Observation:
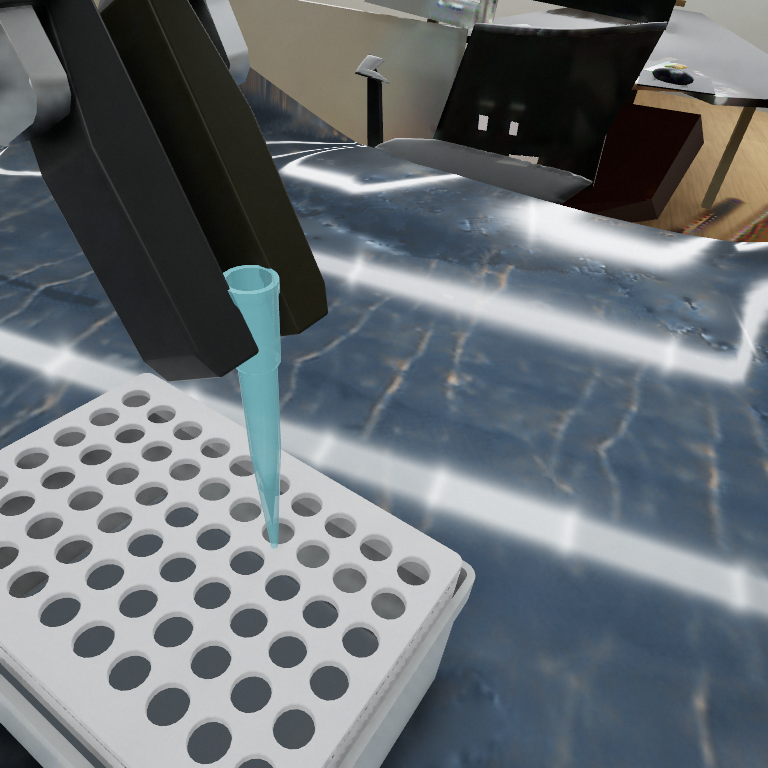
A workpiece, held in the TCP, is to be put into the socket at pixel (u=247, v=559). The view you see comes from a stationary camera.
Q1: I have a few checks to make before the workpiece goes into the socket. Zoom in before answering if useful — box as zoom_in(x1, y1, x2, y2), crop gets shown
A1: zoom_in(190, 460, 330, 600)
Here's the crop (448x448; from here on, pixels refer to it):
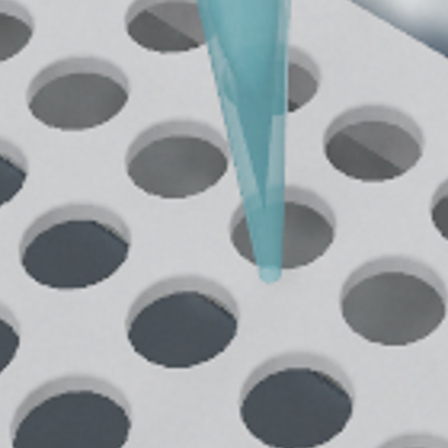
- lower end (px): [270, 274]
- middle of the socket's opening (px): [182, 319]
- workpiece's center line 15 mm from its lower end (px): [258, 137]
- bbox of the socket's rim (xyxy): [126, 274, 238, 366]
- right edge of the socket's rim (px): [239, 315]
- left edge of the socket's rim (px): [125, 323]
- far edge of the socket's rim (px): [183, 274]
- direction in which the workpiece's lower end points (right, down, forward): [-0.06, 0.77, 0.63]
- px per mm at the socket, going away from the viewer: 11.8
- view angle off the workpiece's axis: 36 deg
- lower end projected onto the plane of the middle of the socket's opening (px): [270, 287]
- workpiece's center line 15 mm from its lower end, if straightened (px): [271, 132]
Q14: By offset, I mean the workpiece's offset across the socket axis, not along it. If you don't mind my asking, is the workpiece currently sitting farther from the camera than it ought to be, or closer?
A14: farther
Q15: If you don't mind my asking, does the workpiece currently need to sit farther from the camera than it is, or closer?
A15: closer
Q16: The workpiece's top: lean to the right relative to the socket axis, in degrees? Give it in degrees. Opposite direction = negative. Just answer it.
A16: -3
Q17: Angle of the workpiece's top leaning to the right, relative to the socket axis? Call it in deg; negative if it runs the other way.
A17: -3
